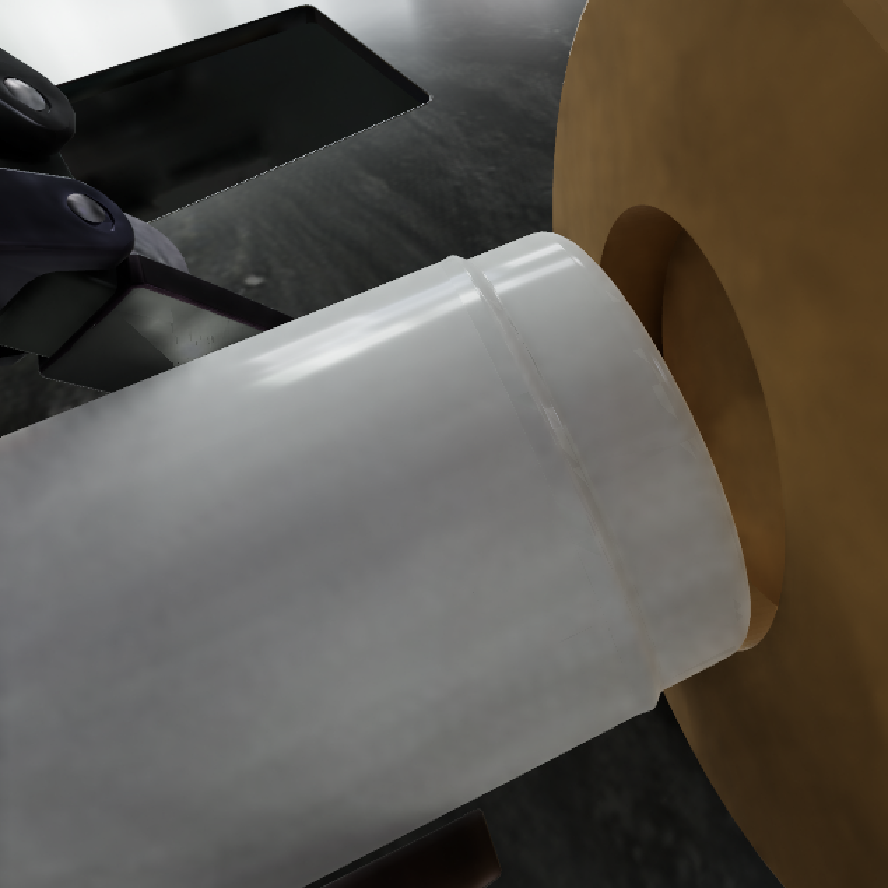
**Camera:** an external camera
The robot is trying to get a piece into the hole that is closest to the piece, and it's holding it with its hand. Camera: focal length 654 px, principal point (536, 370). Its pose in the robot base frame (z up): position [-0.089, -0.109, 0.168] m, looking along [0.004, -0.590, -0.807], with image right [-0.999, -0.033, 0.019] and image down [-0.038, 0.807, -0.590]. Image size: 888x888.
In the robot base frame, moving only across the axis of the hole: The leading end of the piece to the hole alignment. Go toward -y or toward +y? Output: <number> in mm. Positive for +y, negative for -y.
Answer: -1.9

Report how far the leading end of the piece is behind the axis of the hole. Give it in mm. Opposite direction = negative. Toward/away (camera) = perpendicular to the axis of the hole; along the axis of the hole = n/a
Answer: -3.9

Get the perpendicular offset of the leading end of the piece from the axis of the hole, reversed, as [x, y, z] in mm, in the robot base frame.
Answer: [0.5, -1.9, -3.3]

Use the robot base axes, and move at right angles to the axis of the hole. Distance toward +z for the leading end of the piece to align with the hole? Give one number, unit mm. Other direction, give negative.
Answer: -3.3

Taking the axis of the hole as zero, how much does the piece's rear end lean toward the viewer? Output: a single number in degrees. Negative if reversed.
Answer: -3

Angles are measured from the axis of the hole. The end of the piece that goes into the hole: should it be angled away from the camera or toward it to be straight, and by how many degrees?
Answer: Away from the camera, 3°

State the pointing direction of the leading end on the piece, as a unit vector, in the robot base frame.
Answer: [-0.89, -0.42, 0.15]

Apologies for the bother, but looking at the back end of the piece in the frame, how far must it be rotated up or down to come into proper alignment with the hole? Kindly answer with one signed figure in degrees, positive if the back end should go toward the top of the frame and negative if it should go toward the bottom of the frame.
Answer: +12°
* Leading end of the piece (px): (631, 431)
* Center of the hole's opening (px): (663, 424)
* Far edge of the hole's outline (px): (610, 435)
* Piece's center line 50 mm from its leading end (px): (327, 569)
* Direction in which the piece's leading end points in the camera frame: [0.91, -0.39, 0.13]
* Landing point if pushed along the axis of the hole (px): (671, 423)
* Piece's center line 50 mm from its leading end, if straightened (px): (303, 503)
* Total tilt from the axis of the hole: 12 degrees
